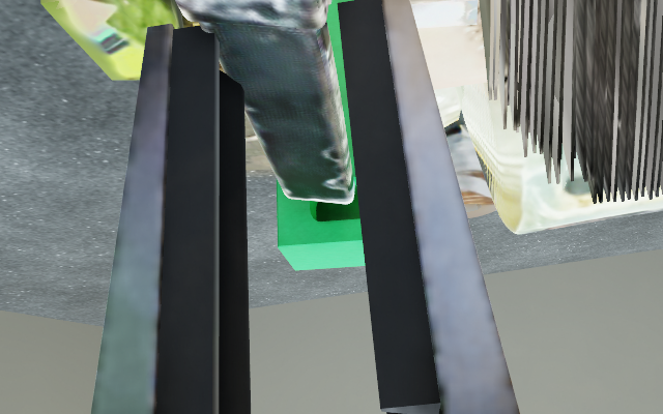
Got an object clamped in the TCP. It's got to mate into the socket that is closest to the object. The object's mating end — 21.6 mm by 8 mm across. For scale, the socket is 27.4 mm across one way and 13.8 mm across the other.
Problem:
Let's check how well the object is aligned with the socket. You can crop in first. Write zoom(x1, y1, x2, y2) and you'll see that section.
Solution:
zoom(200, 20, 490, 310)
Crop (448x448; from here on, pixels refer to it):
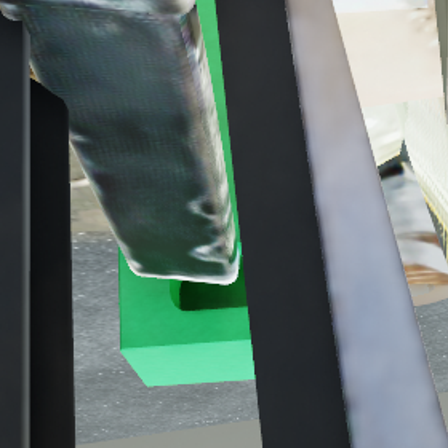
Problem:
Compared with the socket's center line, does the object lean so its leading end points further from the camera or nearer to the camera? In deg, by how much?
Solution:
1.2° nearer
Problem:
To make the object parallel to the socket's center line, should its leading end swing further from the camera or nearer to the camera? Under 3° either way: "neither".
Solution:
neither
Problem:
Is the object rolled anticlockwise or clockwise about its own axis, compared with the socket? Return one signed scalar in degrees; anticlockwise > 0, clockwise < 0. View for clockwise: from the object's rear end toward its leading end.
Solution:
-10.5
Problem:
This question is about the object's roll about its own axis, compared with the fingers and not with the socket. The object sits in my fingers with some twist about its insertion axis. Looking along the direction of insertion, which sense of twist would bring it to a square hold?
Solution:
Counterclockwise
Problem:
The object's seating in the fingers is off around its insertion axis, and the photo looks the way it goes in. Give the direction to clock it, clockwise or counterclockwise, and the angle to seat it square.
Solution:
counterclockwise, 13.1°
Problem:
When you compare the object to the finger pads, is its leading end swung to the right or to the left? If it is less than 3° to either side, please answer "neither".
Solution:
neither
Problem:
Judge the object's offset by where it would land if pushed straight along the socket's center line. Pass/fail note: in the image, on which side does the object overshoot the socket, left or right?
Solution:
Left
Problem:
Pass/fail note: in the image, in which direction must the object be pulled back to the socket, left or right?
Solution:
Right
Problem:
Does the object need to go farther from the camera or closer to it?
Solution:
Closer to the camera, by 3.9 mm.
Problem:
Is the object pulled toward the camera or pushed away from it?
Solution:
pushed
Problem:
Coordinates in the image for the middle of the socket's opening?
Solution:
[237, 274]
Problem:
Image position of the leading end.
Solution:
[186, 265]
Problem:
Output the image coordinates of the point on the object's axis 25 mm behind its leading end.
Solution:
[169, 215]
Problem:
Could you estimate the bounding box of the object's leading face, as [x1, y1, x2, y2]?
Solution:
[134, 245, 239, 286]
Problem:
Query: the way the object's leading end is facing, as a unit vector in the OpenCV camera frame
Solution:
[0.10, 0.32, 0.94]
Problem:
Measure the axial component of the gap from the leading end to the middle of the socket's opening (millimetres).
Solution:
2.4
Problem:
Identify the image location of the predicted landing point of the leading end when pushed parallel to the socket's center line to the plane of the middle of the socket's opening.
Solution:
[188, 269]
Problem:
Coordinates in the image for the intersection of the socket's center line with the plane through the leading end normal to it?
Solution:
[236, 270]
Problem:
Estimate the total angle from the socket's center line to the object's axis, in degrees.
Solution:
1.2
